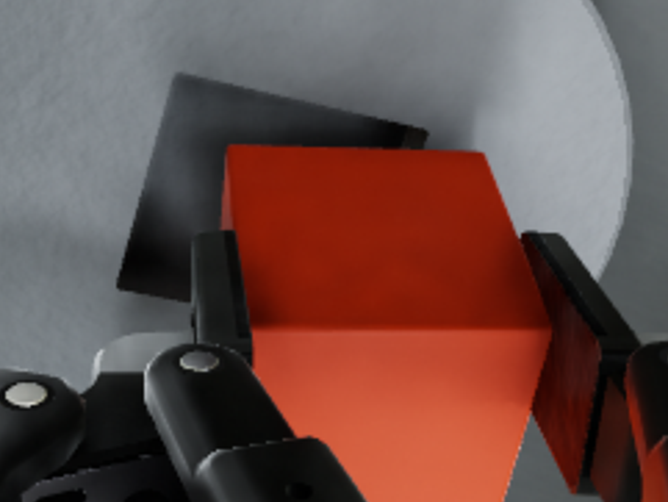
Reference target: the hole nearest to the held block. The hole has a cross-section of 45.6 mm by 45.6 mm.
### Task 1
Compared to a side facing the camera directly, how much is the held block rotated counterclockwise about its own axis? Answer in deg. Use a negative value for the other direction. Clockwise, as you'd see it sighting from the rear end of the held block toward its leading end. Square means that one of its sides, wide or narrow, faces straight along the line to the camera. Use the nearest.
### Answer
-15.3
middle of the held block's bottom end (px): (341, 247)
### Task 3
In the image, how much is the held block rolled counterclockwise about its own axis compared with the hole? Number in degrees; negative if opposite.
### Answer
12.1
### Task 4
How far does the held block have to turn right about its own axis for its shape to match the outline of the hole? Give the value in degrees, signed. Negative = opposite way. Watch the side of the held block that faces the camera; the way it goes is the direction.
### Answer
12.1
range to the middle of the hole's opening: 20.2 cm
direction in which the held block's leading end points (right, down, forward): [-0.06, -0.57, 0.82]
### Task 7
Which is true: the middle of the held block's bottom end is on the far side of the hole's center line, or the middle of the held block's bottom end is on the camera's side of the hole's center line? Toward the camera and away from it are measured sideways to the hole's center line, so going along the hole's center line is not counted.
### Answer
far side
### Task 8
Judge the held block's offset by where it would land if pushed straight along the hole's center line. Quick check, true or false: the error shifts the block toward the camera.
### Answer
False
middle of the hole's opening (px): (267, 212)
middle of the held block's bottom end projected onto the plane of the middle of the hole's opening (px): (338, 232)
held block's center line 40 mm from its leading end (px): (375, 418)
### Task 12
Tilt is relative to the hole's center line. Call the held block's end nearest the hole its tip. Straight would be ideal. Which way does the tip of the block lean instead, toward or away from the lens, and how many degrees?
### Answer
Toward the lens, 5.5°
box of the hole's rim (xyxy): [114, 71, 430, 333]
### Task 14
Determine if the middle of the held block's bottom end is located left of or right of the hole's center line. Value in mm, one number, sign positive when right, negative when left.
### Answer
11.9
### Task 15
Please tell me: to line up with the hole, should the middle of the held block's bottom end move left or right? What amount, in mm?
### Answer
left, 11.9 mm
